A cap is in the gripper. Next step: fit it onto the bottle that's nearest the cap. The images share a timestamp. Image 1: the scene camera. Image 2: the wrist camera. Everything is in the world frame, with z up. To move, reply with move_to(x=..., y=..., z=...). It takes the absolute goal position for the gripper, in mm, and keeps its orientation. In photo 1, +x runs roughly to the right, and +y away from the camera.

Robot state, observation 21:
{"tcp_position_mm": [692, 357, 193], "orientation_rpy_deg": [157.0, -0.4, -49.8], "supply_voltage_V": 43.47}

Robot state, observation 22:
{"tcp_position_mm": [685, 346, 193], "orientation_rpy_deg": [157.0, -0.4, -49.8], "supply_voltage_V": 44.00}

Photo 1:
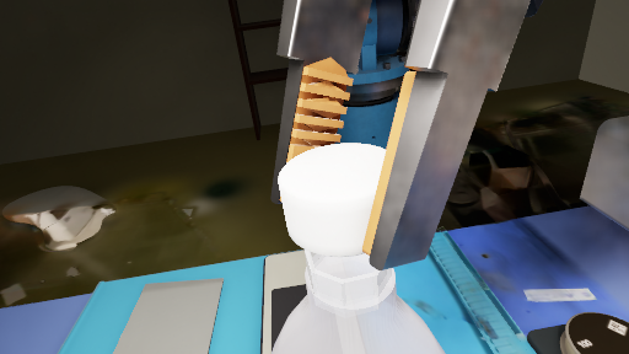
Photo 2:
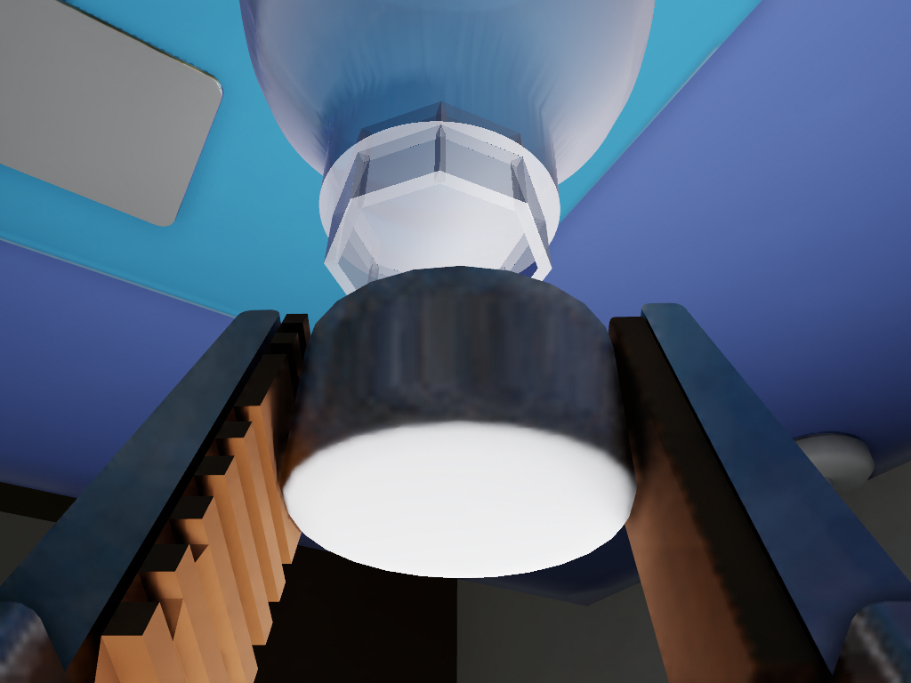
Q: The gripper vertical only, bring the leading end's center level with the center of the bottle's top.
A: move_to(x=685, y=346, z=181)
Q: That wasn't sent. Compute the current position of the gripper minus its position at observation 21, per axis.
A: [-7, -11, 0]
